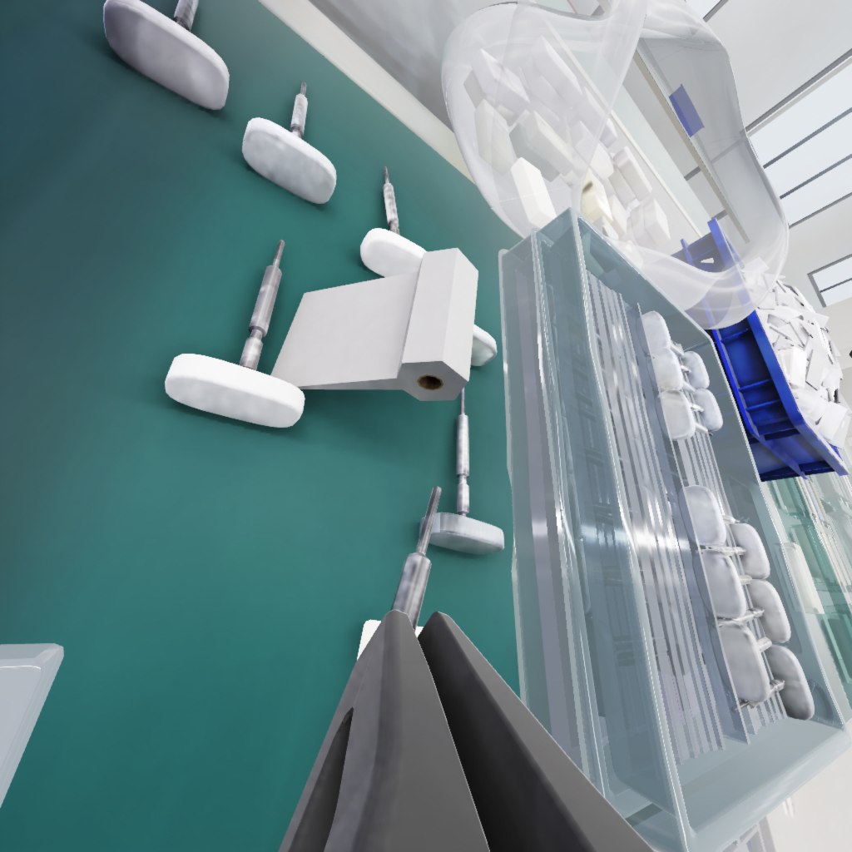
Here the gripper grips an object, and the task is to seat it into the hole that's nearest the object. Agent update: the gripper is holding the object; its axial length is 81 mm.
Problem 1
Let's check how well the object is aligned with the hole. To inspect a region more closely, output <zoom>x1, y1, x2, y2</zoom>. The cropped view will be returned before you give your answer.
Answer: <zoom>270, 330, 610, 670</zoom>
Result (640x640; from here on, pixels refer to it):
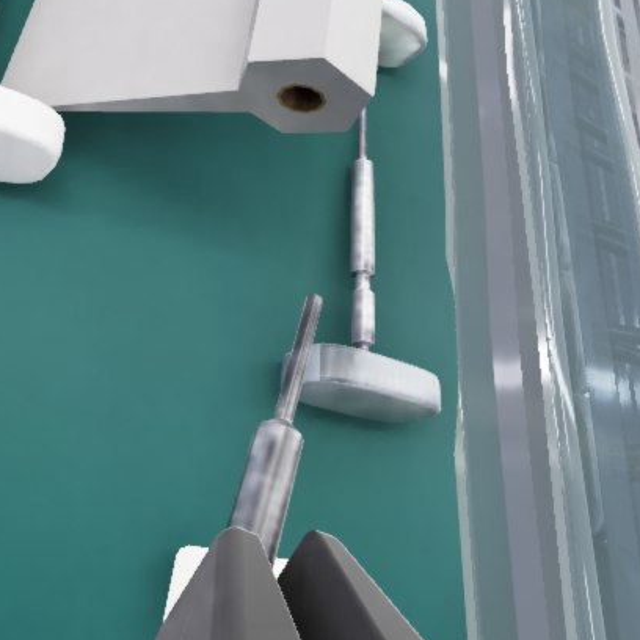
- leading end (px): [315, 296]
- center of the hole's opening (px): [301, 99]
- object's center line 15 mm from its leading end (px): [288, 400]
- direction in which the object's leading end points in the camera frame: [0.24, -0.72, 0.65]
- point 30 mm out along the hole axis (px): [275, 274]

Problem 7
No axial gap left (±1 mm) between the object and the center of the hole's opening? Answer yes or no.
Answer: no
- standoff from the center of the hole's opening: 33.1 mm
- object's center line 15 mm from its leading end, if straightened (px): [302, 411]
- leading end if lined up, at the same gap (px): [272, 295]
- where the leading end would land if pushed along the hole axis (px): [338, 96]

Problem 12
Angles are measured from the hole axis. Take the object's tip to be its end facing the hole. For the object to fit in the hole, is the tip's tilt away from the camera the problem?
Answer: Yes

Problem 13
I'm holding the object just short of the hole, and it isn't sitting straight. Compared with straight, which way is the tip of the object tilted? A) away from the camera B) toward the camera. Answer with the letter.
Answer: A

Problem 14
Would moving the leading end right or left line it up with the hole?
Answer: left

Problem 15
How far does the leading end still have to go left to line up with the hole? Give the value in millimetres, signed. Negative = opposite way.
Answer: 5.9

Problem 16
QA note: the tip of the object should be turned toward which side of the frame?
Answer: Left

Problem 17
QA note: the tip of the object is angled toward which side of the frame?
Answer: Right

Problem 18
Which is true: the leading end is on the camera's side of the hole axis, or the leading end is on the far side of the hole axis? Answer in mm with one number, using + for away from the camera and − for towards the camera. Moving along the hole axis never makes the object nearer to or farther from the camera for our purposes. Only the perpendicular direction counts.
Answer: -2.1
